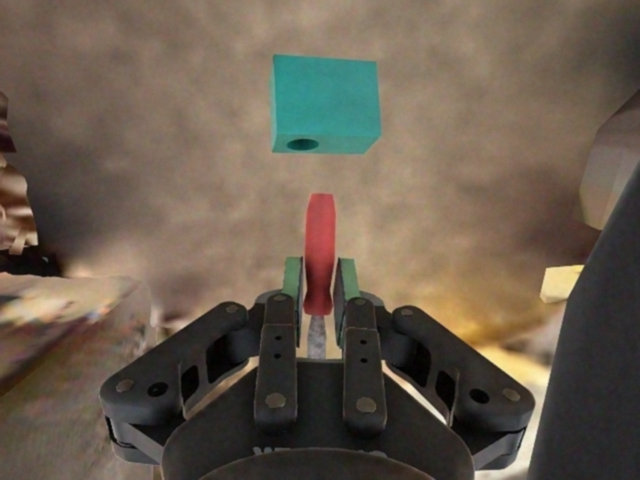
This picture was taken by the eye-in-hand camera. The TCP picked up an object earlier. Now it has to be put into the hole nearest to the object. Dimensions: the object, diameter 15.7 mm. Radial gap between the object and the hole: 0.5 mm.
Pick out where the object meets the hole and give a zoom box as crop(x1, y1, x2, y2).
crop(240, 110, 480, 350)
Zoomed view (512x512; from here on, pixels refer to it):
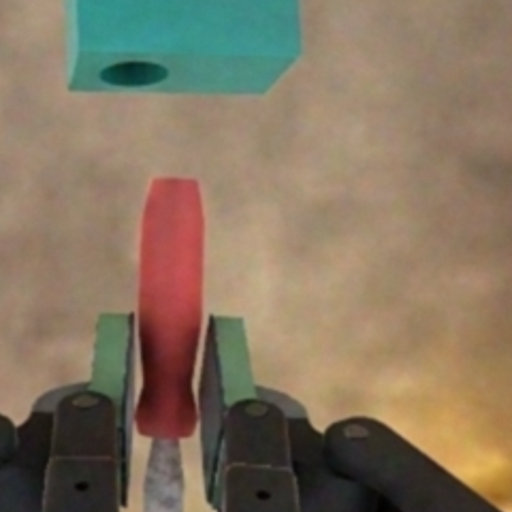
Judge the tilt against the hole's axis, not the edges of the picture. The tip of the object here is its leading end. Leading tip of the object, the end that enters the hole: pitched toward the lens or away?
Toward the lens
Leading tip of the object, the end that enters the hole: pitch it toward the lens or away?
Away
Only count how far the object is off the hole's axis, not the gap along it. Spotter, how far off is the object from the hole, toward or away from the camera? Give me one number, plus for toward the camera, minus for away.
-6.3 mm
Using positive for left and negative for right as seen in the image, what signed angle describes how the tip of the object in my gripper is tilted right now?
-5°
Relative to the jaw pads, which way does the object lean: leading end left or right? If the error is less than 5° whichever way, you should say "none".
none
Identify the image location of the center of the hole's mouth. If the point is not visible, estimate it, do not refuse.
(134, 74)
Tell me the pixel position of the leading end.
(174, 180)
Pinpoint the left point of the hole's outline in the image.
(98, 76)
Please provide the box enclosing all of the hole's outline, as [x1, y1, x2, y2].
[99, 61, 168, 86]
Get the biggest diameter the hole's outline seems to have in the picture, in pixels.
70
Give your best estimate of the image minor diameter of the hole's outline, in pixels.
25
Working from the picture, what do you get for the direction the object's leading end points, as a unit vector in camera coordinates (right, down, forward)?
[0.03, -1.00, -0.01]
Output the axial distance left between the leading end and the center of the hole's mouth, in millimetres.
25.0
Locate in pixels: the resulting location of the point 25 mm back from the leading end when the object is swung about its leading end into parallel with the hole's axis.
(179, 281)
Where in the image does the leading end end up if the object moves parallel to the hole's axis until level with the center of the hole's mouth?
(169, 81)
